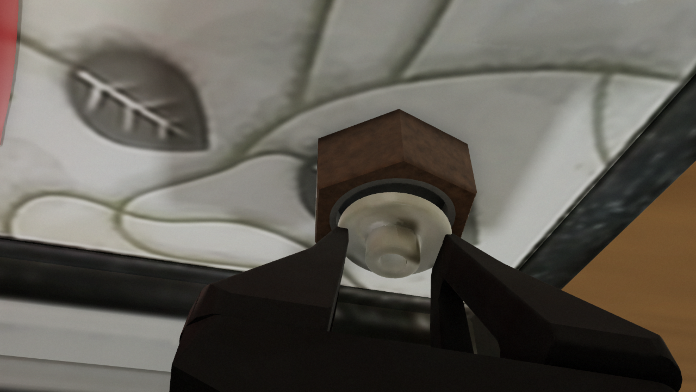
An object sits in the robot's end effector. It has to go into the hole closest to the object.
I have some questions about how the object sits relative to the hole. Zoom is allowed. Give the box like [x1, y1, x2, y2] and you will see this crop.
[290, 90, 480, 280]
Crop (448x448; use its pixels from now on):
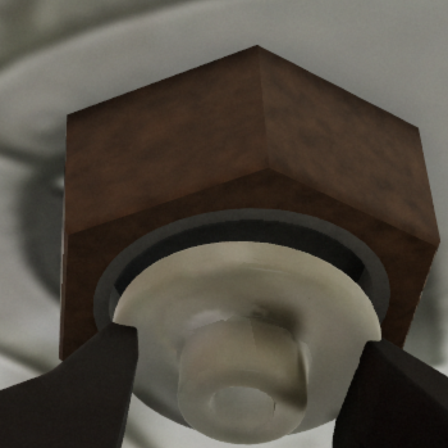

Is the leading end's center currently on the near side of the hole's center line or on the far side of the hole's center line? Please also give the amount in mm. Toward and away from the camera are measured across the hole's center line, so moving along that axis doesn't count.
4.5 mm to the near side

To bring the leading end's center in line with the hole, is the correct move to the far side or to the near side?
Far side

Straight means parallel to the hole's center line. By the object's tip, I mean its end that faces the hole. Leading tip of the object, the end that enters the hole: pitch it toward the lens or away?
Toward the lens

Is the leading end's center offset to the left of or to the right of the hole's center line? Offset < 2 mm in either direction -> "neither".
neither

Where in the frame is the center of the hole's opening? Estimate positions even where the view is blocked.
(241, 306)

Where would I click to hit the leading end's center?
(245, 330)

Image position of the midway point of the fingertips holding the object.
(237, 378)

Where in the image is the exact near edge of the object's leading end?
(239, 235)

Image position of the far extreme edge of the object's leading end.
(251, 413)

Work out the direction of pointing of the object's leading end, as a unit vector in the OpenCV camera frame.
[0.09, -0.71, 0.70]

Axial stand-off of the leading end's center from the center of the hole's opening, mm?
6.8 mm

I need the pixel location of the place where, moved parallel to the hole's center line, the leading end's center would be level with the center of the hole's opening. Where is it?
(242, 282)

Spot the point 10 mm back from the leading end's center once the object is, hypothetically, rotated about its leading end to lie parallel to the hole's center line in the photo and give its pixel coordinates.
(251, 404)
